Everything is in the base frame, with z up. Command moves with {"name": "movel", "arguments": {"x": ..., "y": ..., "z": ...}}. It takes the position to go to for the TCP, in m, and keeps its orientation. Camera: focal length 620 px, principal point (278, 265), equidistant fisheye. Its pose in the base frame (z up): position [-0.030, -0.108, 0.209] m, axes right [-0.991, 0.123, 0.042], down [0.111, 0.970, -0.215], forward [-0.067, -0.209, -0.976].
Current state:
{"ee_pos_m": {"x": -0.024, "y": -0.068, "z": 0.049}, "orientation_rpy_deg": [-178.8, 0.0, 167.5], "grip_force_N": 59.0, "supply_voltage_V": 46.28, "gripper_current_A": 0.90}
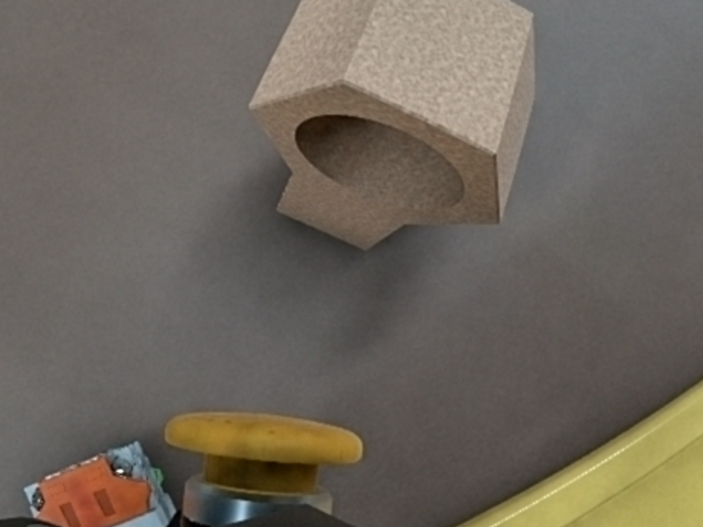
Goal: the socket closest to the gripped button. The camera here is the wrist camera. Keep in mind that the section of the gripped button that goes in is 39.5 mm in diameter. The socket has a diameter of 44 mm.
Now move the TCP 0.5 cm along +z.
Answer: {"name": "movel", "arguments": {"x": -0.024, "y": -0.068, "z": 0.054}}
